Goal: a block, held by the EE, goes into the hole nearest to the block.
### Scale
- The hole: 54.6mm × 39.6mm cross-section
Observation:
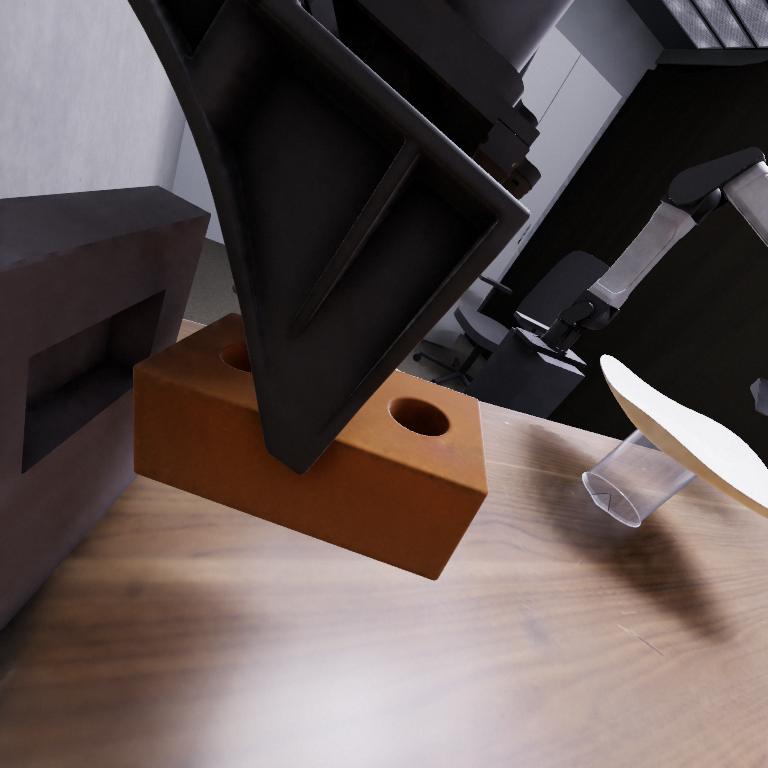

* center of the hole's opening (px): x=102, y=370
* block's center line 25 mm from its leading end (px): x=254, y=407
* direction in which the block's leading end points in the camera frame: [-0.94, -0.33, 0.01]
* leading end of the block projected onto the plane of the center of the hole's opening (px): x=132, y=358
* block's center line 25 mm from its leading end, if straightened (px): x=254, y=413
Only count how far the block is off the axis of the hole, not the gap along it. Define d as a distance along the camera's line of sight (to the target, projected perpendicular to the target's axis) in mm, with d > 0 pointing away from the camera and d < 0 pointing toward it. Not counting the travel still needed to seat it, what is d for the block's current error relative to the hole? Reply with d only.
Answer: 14
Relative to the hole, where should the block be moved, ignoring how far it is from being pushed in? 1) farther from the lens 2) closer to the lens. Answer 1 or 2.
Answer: 2
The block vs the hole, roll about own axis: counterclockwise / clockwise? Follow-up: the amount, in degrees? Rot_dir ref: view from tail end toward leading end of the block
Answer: 1 degree clockwise
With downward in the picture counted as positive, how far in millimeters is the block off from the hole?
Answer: -7 mm
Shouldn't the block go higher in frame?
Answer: No
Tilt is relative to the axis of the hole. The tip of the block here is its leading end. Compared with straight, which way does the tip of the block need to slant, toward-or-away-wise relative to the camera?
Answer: Toward the camera
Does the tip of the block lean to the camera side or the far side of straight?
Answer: It leans to the far side, by 12°.
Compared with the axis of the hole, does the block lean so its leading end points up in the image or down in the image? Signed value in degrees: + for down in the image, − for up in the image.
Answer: 4
